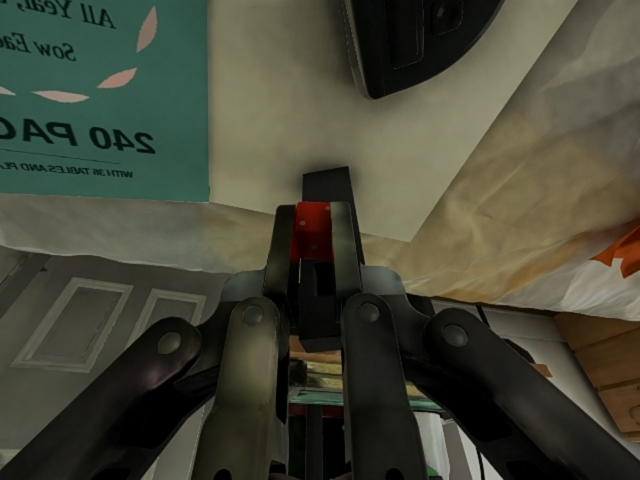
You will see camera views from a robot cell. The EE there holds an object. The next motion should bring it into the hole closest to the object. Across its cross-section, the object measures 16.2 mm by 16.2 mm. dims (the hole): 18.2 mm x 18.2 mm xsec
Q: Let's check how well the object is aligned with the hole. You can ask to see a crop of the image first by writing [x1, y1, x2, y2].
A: [260, 170, 390, 300]
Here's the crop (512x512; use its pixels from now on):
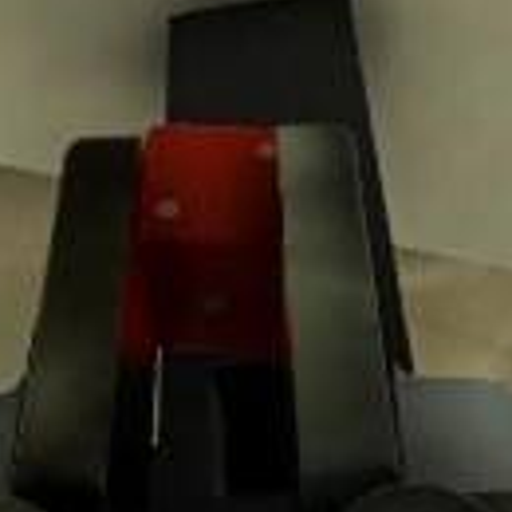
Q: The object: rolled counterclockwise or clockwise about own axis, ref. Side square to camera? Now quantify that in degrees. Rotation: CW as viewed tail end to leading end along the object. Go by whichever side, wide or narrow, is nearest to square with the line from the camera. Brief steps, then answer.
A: Across its leading end, its midline runs from (150, 289) to (304, 299)
Square to the camera, that would run from (149, 299) to (304, 289)
So it's rolled about 10° clockwise
Answer: 10° clockwise
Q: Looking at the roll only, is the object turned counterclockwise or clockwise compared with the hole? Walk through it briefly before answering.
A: Across its leading end, its midline runs from (150, 289) to (304, 299)
Matched to the hole, that would run from (149, 297) to (304, 290)
So it's rolled about 8° clockwise
Answer: Clockwise
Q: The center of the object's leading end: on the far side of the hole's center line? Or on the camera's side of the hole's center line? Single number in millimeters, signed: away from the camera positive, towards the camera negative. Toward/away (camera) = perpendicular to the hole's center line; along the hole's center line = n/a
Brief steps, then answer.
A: Leading end at (227, 294), hole at (286, 421)
Gap along the axis ≈ 22.1 mm
Pushed straight in, it lands at (263, 414)
Its miss has a component of 13.3 px away from the camera
Scale that way ≈ 7.05 px/mm
Offset = 13.3 / 7.05 = 1.9 mm
Answer: 1.9
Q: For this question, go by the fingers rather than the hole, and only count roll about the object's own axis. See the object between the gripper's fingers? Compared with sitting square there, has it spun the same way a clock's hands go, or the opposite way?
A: It has spun the same way as a clock's hands, by 7°.
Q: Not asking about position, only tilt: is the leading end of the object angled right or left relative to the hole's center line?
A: Left
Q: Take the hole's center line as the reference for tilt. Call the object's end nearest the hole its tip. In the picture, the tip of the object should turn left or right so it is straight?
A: right
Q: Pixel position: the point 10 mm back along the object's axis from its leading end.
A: (222, 226)
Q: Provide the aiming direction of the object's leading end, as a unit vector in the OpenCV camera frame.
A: [0.04, 0.67, 0.74]
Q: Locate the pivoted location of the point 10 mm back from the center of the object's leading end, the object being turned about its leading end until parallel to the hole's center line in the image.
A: (206, 227)
